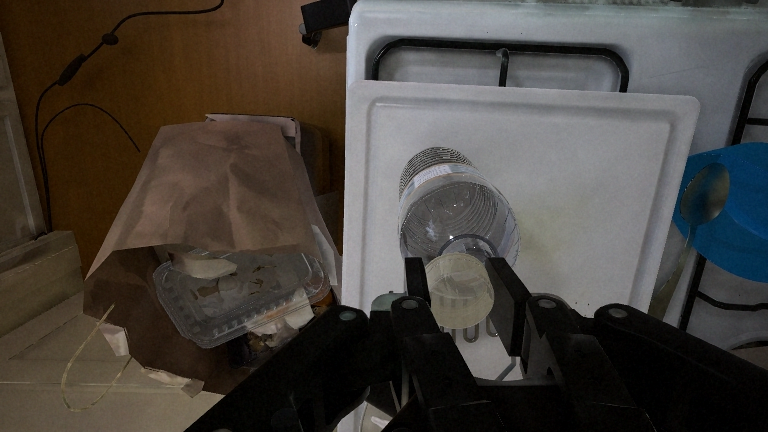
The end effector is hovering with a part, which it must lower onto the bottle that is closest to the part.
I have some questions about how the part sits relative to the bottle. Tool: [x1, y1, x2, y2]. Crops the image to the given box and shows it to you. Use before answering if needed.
[380, 170, 530, 320]
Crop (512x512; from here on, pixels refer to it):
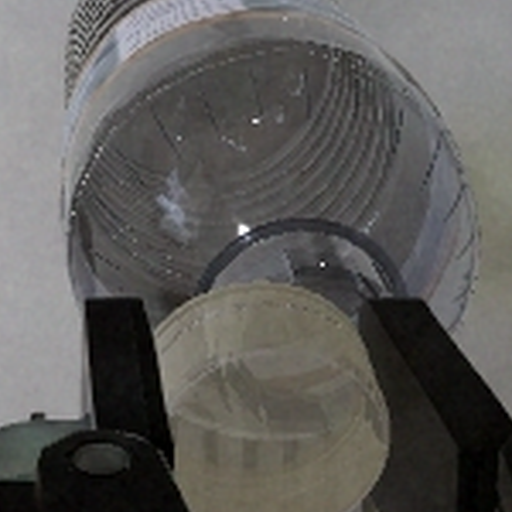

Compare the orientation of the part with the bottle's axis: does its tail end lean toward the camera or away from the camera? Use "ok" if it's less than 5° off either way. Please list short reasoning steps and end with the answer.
If it were straight, the part would be seen about 26° from end-on
It's seen about 35° from end-on
Its tail end leans 35 - 26 = 9° away from the camera, so its leading end points toward the camera
Answer: away

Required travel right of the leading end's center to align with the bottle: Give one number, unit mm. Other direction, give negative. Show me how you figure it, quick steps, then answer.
Leading end at (251, 383), bottle at (312, 356)
Gap along the axis ≈ 7.5 mm
Pushed straight on, it lands at (244, 357)
Its miss has a component of 64.9 px left
Scale that way ≈ 8.22 px/mm
Offset = 64.9 / 8.22 = 7.9 mm
Answer: +7.9
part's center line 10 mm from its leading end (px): (266, 433)
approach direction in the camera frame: [0.05, -0.28, 0.96]
